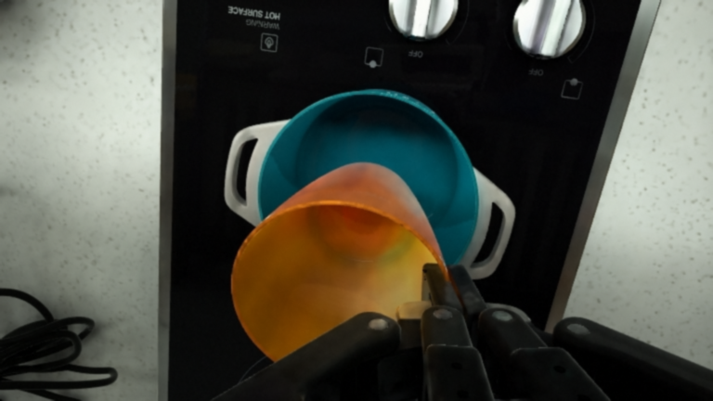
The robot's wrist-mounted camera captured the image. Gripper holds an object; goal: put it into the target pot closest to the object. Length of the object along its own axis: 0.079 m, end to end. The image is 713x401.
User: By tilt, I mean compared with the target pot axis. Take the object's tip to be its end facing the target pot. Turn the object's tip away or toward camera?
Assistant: away
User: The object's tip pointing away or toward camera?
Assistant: toward
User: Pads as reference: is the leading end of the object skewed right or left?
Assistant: Right
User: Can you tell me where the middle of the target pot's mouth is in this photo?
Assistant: [365, 205]
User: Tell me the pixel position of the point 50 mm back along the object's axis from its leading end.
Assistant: [350, 260]
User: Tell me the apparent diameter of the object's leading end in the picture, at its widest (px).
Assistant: 100 px
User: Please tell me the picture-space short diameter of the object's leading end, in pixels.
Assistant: 89 px
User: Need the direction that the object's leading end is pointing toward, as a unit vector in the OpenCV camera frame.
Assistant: [0.14, -0.41, 0.90]
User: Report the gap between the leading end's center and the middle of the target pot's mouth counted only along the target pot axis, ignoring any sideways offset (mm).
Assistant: 4.4 mm
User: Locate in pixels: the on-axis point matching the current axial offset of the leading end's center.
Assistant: [364, 207]
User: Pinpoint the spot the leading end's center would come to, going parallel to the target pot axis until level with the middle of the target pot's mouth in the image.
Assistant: [365, 205]
